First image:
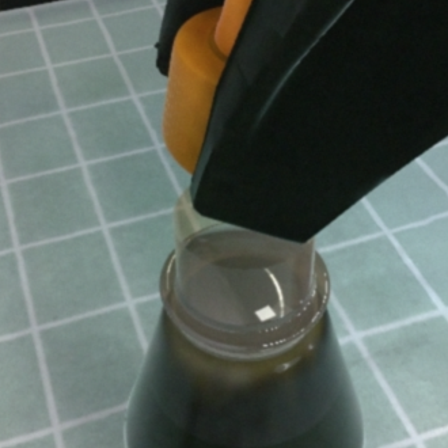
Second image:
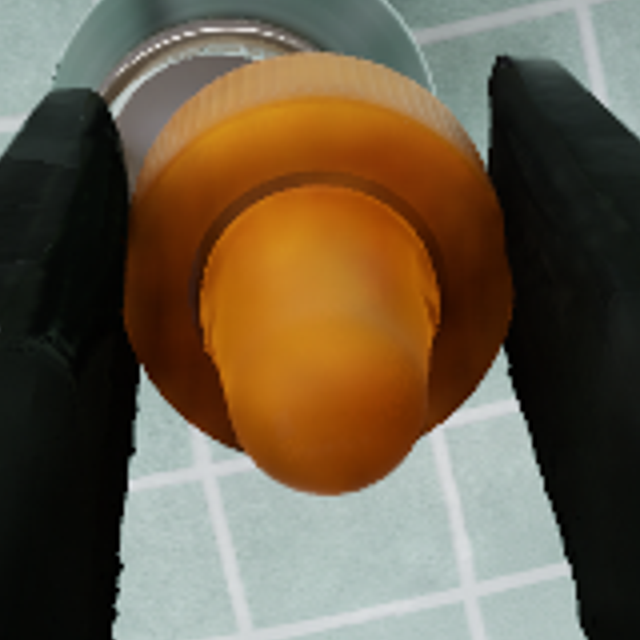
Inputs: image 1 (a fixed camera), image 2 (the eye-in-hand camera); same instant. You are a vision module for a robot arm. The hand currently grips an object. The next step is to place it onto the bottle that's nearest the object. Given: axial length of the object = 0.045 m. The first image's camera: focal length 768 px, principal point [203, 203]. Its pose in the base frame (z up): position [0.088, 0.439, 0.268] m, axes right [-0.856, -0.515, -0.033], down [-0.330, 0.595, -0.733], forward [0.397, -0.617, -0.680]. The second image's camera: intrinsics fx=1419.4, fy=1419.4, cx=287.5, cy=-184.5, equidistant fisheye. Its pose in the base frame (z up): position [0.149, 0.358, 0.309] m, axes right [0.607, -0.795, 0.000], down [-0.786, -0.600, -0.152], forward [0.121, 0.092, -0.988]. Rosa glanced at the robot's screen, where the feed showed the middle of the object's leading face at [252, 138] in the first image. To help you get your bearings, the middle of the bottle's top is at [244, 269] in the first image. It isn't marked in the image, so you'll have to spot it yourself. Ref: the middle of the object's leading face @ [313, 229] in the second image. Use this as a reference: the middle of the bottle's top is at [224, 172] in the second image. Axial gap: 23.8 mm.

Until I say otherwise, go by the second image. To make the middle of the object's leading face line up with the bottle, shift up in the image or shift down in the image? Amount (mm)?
2.6 mm up
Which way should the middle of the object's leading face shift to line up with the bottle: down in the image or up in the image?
Up
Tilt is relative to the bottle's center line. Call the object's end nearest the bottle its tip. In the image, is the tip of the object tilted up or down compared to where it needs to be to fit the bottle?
up
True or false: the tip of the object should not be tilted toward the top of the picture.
True
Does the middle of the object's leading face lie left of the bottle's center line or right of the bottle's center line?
Right
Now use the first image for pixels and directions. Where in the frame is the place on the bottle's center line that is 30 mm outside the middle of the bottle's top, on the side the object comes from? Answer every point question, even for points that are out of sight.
[245, 142]
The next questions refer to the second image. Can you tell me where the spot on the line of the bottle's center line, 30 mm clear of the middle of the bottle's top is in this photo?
[208, 208]
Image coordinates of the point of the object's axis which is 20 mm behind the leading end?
[319, 301]
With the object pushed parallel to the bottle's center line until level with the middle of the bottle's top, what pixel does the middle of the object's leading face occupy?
[309, 197]
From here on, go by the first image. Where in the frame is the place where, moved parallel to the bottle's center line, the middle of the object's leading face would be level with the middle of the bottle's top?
[251, 235]
